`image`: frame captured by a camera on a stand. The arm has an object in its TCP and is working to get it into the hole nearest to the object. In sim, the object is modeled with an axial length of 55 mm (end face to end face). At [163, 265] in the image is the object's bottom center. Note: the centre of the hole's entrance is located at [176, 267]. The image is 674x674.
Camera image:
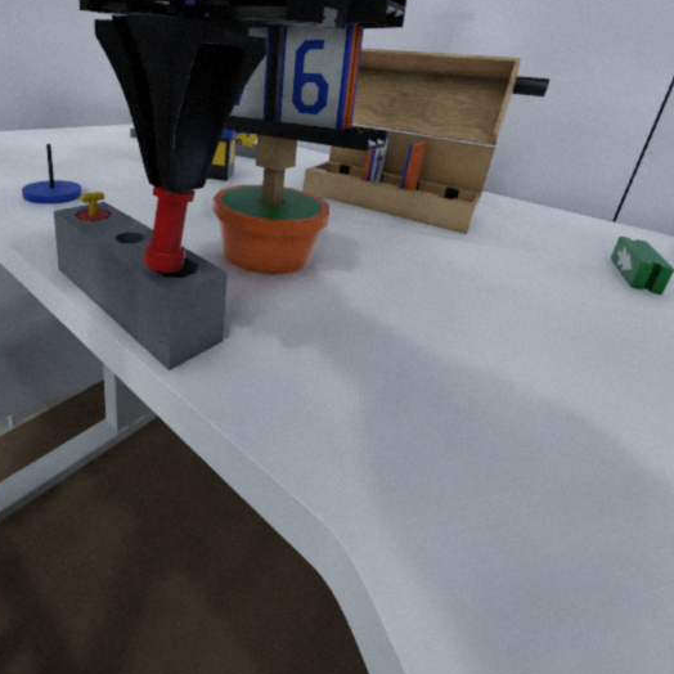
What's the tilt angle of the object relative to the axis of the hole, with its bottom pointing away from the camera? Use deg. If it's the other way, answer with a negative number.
-4

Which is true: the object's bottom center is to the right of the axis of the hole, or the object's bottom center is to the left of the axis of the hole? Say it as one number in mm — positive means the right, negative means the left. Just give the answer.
-6.6

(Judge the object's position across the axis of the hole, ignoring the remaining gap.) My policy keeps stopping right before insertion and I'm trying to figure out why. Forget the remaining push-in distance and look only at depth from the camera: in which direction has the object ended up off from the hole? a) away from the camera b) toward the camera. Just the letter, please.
b

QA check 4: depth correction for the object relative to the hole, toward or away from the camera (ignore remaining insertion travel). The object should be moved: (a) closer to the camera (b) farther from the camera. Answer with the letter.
b

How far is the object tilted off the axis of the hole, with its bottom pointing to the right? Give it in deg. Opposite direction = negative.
-7

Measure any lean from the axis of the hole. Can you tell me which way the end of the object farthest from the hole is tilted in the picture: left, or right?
Right

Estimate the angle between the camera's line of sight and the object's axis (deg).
67 deg

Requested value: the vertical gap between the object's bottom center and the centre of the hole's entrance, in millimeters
3.4 mm

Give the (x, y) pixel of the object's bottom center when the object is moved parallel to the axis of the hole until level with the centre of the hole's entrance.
[163, 271]

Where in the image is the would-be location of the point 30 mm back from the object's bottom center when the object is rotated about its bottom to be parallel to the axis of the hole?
[164, 209]
